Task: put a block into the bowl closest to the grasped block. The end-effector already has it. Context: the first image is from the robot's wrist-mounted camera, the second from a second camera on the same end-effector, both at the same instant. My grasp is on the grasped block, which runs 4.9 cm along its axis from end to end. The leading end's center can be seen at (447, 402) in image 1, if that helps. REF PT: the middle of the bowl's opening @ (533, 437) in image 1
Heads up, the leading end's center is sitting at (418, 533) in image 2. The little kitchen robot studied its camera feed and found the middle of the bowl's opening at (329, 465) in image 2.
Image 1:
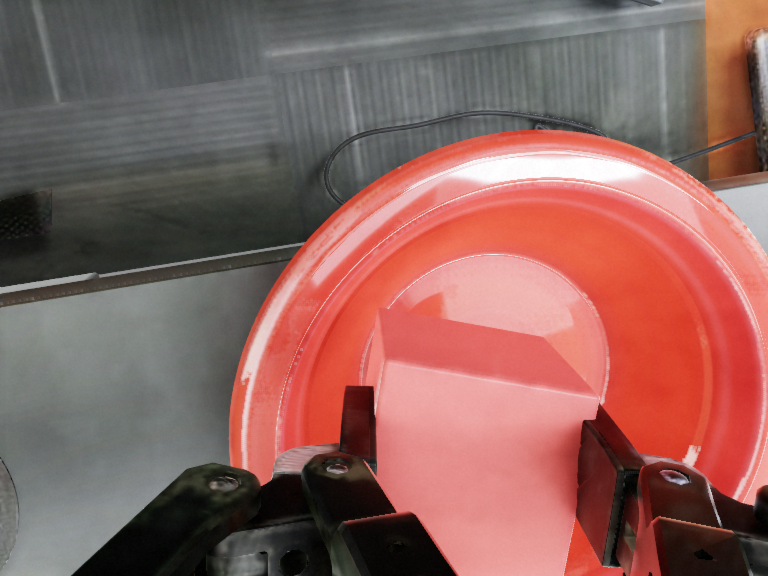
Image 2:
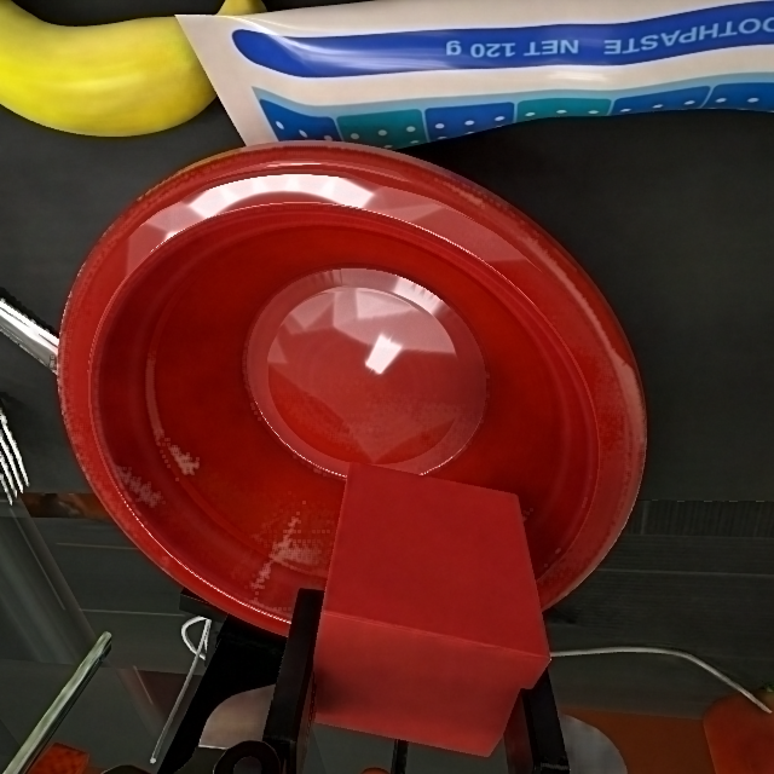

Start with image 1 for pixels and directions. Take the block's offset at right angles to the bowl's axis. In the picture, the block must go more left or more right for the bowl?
More right
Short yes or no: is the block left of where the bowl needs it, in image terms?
Yes
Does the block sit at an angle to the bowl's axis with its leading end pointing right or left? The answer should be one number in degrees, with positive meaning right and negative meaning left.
6
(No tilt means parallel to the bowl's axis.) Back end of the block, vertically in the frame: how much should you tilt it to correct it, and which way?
4°, down
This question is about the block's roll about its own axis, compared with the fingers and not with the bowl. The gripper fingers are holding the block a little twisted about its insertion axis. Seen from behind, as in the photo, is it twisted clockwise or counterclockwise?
Clockwise
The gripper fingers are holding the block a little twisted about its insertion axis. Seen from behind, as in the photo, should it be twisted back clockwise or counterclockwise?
Counterclockwise
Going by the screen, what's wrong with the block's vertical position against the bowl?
It's high
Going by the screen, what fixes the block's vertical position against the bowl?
Bring it lower
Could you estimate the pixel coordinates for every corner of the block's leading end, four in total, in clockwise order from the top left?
(378, 306), (549, 337), (513, 493), (347, 465)
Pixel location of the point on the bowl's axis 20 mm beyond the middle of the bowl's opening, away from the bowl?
(558, 469)
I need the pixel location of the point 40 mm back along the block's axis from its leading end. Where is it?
(470, 459)
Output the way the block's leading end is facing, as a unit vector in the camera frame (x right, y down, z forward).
[-0.04, -0.16, 0.99]
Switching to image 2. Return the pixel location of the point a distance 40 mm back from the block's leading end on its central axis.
(414, 664)
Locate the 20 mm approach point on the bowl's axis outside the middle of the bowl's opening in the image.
(310, 510)
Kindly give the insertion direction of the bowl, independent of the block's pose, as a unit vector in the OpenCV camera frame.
[0.16, -0.48, 0.86]
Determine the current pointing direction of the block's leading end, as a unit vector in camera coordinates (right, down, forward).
[0.07, -0.55, 0.83]
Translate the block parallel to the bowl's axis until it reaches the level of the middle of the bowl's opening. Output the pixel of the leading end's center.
(420, 516)
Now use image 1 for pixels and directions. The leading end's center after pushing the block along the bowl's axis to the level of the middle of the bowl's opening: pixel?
(441, 392)
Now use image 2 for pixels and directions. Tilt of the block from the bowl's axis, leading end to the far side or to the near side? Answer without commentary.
near side
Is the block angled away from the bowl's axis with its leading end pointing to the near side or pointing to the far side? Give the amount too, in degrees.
near side, 3 degrees
